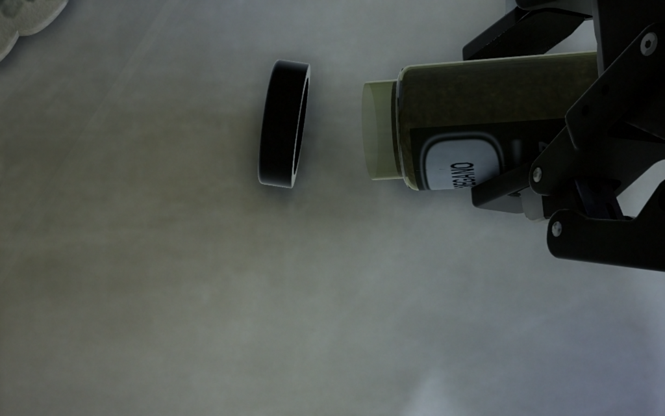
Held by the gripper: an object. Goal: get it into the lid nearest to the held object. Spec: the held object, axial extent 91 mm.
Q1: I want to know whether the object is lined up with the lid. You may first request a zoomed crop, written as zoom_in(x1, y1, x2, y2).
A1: zoom_in(230, 0, 640, 410)
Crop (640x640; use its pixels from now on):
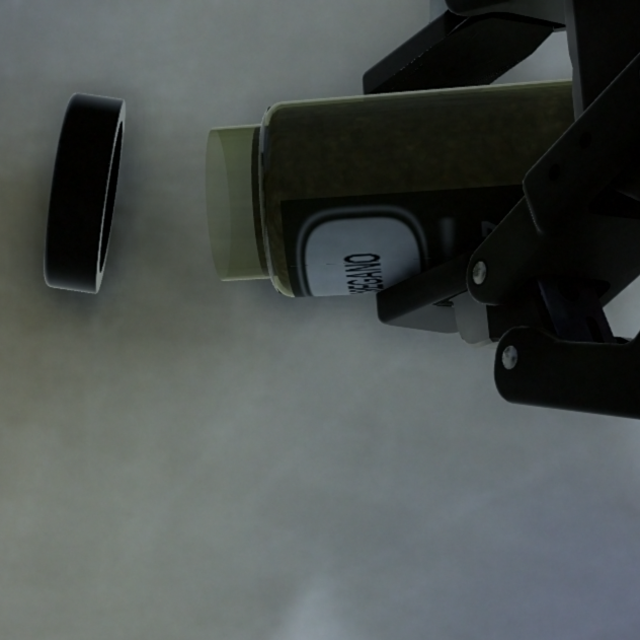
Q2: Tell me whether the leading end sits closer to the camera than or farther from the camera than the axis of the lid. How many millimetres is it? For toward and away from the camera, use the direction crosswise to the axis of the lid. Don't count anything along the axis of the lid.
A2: Hard to tell from this view: probably between 12.0 mm closer and 5.0 mm farther. I'd look again from closer, or from another side.
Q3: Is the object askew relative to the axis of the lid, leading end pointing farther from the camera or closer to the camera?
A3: Farther
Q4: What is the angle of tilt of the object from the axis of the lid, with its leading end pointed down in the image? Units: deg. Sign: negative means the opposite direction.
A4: 11.9
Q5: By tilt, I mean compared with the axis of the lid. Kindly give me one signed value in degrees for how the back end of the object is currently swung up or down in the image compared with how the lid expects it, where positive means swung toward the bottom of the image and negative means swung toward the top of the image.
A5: -11.9°
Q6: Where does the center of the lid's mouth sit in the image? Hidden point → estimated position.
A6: (111, 197)
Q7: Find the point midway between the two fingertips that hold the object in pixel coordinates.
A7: (401, 207)
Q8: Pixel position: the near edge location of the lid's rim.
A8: (106, 196)
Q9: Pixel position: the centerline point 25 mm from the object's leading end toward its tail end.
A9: (329, 197)
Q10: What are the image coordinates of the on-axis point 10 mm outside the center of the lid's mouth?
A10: (154, 203)
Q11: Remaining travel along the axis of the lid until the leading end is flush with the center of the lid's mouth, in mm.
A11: 24.4 mm
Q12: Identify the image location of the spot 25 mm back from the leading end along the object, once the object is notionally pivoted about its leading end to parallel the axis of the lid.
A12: (328, 220)
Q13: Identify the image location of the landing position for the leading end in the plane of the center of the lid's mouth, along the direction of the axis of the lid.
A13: (111, 188)
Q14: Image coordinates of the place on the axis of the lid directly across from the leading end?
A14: (217, 212)
